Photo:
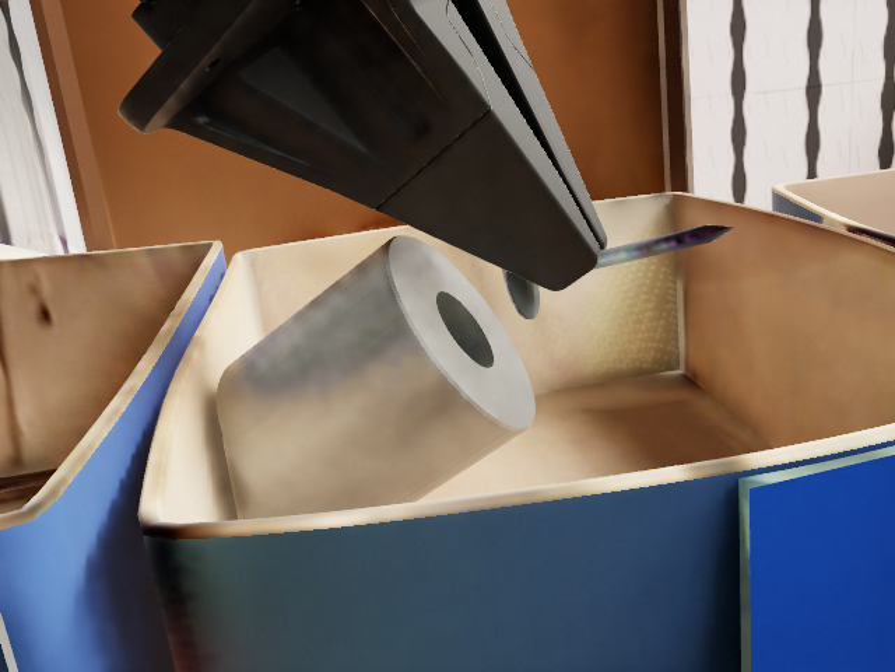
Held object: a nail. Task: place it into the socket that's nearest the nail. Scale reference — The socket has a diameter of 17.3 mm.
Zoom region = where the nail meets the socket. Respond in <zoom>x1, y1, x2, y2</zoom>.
<zoom>350, 10, 790, 450</zoom>
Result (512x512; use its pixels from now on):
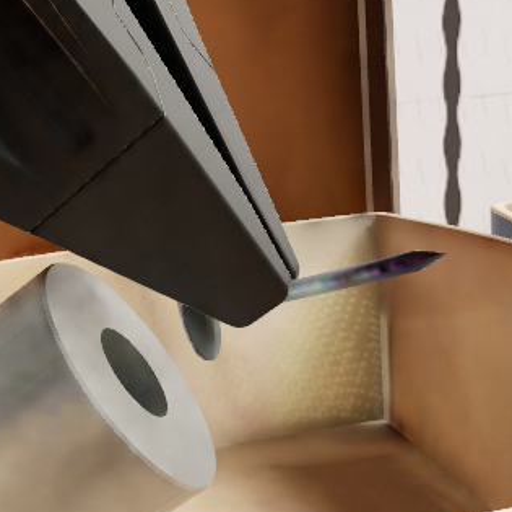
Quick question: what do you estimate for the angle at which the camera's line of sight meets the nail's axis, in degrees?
70 degrees
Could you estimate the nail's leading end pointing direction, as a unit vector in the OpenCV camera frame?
[-0.88, 0.20, 0.42]
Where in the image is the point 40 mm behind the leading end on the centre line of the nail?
(442, 251)
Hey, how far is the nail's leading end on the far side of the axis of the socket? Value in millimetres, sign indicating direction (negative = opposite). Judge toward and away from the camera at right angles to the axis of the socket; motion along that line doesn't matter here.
2.8
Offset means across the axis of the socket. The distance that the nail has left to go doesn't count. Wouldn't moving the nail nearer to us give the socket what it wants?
Yes
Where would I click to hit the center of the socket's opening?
(134, 372)
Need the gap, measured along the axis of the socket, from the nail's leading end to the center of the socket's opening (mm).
12.5 mm
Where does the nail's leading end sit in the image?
(191, 313)
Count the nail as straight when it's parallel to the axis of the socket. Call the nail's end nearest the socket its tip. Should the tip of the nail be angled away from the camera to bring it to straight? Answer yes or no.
no
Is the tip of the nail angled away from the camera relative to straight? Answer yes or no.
yes
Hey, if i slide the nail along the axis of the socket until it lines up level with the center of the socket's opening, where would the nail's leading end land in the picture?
(130, 357)
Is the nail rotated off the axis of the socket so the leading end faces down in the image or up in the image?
up
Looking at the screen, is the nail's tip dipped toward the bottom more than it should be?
No
